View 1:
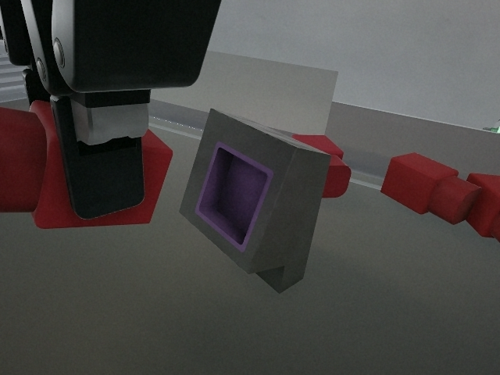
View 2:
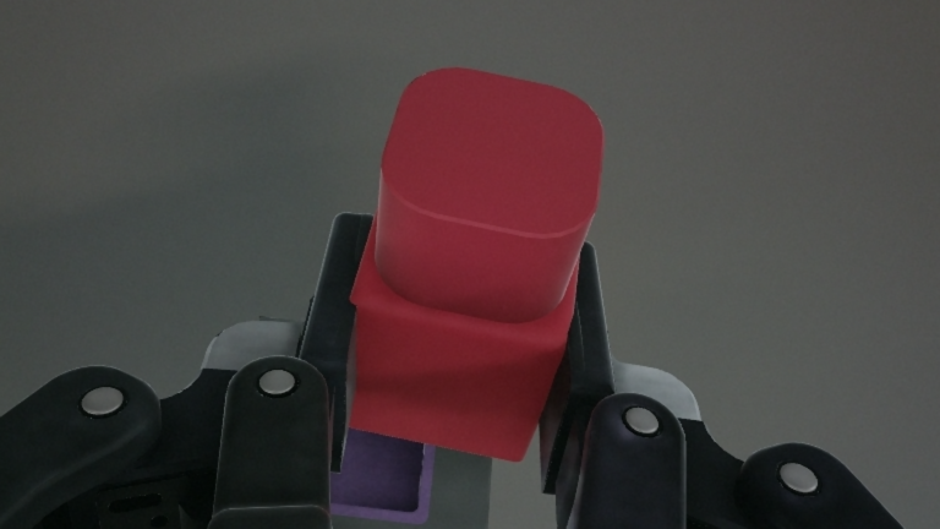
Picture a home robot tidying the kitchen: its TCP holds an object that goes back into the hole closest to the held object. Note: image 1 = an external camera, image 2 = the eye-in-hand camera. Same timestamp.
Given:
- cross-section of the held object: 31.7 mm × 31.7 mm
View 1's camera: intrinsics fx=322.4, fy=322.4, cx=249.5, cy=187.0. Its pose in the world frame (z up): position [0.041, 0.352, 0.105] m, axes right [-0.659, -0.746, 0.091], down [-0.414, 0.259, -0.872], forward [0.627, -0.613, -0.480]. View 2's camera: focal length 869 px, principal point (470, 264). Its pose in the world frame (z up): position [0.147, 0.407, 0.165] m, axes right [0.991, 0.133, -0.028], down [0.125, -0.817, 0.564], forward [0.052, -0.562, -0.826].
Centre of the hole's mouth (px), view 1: (229, 194)
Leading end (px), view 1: (143, 170)
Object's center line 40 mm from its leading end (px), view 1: (25, 160)
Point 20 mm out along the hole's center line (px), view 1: (193, 193)
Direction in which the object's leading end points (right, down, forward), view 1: [0.69, 0.03, 0.73]
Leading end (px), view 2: (449, 367)
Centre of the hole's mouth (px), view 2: (348, 428)
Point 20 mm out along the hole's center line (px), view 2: (348, 383)
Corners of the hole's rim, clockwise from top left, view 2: (286, 351), (433, 370), (417, 513), (252, 493)
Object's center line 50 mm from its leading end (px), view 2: (488, 184)
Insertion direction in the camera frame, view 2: [-0.12, 0.59, 0.80]
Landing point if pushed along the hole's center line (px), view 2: (434, 444)
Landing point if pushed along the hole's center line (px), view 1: (206, 175)
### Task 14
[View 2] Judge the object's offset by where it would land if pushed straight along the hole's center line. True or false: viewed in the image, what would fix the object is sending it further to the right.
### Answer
False
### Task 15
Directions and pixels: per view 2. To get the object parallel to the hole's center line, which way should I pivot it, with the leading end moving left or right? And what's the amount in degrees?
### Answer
Right, 1°
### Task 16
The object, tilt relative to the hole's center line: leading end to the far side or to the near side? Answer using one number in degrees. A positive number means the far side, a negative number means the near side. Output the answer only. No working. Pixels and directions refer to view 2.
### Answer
0
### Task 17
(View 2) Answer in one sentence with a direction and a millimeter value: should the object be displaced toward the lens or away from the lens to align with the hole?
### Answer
It should be displaced 2 mm away from the lens.
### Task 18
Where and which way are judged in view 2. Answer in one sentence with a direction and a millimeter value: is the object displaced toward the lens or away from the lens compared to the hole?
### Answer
It is displaced 2 mm toward the lens.
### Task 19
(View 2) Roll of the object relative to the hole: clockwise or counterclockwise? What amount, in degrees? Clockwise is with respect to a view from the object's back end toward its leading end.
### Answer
Clockwise, 5°
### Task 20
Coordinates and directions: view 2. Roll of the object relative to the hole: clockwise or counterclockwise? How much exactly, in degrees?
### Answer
Clockwise, 5°
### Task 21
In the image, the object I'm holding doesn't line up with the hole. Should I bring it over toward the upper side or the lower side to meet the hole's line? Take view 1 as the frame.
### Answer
lower
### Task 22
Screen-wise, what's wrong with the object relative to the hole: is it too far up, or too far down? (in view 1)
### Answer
It's too far up on the screen.
